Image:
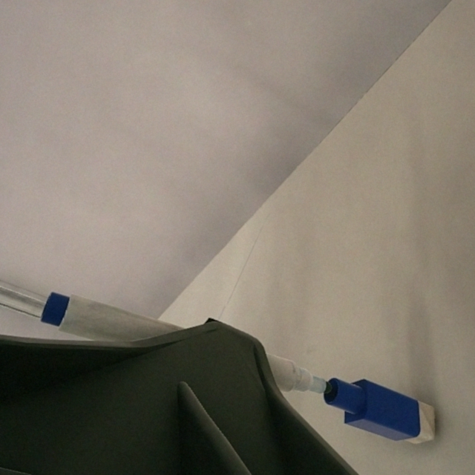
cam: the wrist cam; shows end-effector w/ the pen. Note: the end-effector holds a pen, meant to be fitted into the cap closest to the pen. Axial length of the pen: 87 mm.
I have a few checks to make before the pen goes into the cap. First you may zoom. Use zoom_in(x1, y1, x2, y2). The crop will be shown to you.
zoom_in(240, 310, 390, 460)
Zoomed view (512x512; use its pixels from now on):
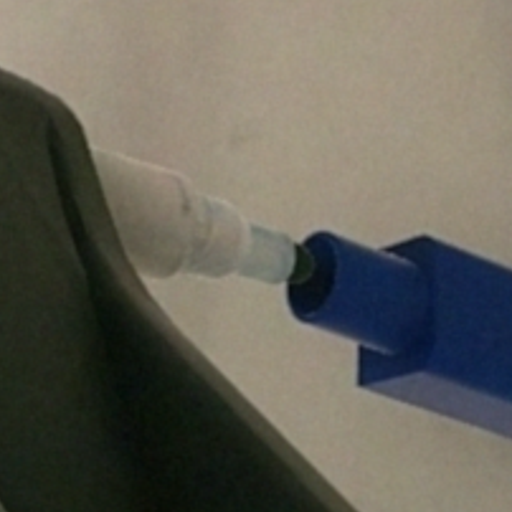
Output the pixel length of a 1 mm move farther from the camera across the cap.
6.1
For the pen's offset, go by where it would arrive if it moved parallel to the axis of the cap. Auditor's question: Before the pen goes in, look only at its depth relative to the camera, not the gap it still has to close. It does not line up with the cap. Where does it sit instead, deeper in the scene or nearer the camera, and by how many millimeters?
Nearer the camera, 8 mm
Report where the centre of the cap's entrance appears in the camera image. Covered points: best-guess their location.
(312, 275)
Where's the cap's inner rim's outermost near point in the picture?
(333, 283)
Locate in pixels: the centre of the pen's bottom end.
(309, 267)
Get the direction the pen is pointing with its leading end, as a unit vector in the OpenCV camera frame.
[0.86, 0.35, 0.37]
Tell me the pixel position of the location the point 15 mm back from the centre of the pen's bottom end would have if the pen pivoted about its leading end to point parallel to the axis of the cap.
(171, 215)
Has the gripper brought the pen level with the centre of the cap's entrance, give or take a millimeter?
no
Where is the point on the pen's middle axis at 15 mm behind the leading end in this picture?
(174, 228)
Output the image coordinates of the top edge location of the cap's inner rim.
(323, 237)
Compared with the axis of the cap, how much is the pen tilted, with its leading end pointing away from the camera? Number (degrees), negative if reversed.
4
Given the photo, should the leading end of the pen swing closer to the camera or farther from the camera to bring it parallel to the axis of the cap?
closer
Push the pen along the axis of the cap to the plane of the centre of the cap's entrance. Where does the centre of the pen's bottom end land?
(362, 286)
